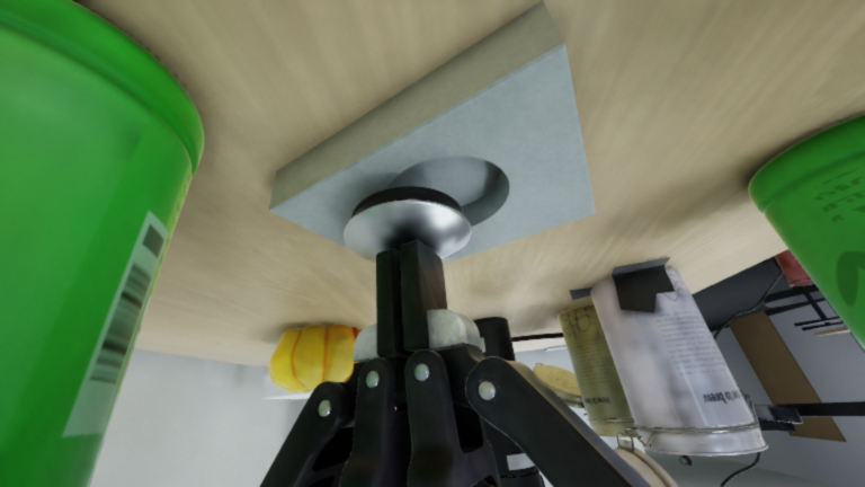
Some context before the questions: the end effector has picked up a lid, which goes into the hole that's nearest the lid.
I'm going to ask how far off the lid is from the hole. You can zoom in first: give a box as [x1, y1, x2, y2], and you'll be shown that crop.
[220, 30, 550, 360]
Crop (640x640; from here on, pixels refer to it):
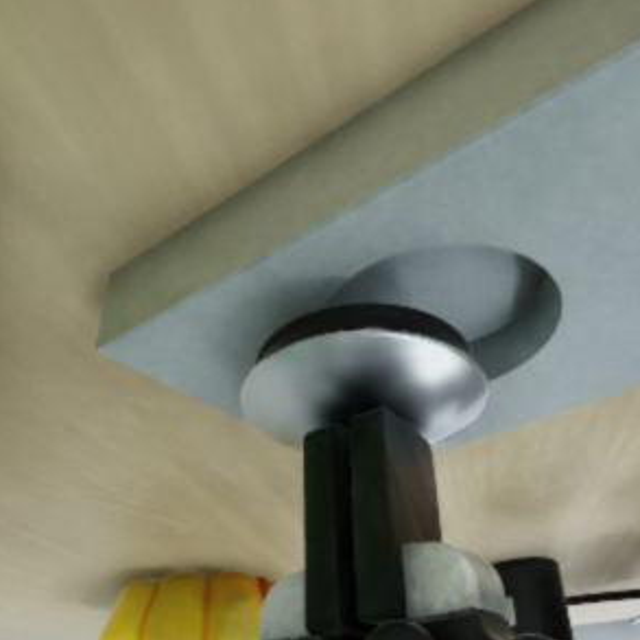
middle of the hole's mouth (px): (440, 332)
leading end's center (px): (365, 372)
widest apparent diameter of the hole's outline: 246 px
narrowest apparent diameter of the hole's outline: 146 px
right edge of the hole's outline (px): (560, 318)
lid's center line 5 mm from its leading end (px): (366, 392)
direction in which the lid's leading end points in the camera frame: [-0.08, -0.87, 0.48]
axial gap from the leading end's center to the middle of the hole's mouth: 9.5 mm
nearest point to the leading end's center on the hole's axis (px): (445, 367)
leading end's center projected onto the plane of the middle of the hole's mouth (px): (363, 335)
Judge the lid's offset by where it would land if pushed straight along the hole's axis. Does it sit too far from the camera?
No.
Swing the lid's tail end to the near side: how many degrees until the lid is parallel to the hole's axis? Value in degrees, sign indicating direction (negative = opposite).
-1
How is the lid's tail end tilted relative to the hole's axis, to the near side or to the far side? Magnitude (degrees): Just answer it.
near side, 1°
